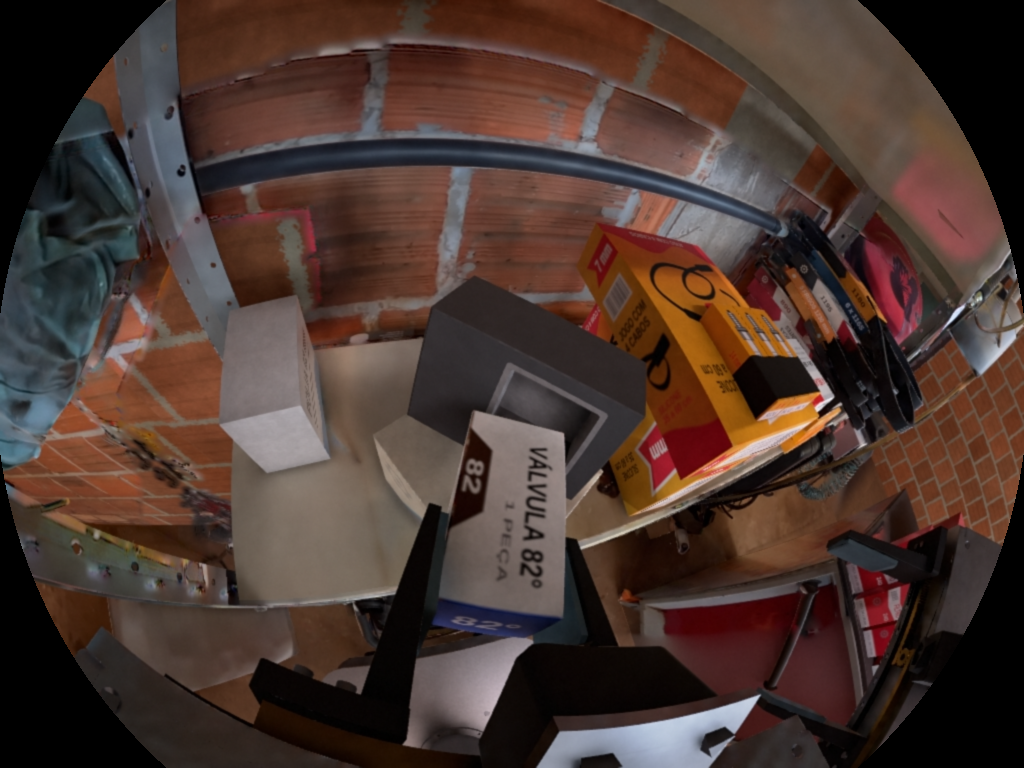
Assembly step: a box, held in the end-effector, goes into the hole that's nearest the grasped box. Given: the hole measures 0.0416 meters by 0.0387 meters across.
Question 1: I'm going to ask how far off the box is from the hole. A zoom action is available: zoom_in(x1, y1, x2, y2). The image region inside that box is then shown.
zoom_in(270, 280, 680, 690)
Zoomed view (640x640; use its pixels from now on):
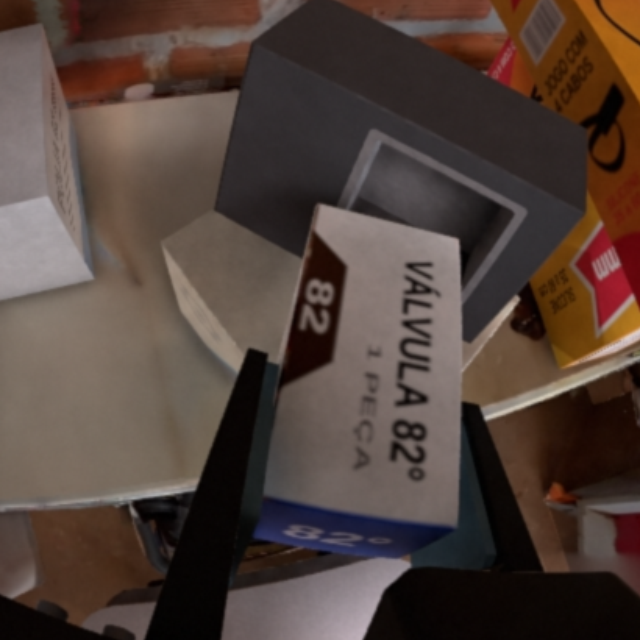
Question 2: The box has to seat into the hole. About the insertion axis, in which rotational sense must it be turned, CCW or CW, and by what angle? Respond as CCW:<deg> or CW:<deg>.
CW:5
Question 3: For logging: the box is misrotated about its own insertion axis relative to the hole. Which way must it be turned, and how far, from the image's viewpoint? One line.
clockwise 5 degrees
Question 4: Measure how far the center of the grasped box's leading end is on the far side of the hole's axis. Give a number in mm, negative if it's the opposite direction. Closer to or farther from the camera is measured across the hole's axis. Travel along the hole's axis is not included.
4.3
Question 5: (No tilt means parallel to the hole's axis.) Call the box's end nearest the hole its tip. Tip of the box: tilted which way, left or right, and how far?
14° to the left
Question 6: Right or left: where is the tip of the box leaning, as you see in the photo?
left
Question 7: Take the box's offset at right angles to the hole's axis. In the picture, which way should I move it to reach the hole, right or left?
right
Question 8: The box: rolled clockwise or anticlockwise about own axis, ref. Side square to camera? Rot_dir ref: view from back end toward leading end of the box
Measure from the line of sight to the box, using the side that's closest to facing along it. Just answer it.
clockwise
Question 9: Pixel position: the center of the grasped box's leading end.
(374, 264)
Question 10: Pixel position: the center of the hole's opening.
(421, 226)
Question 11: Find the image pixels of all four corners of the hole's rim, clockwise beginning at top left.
(377, 139), (521, 214), (457, 297), (334, 234)
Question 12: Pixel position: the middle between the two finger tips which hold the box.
(345, 431)
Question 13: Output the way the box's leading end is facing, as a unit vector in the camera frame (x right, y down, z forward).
[0.08, -0.63, 0.78]
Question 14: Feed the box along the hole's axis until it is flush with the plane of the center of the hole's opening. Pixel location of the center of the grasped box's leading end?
(393, 226)
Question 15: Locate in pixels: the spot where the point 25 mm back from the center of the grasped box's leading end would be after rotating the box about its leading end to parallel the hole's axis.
(339, 337)
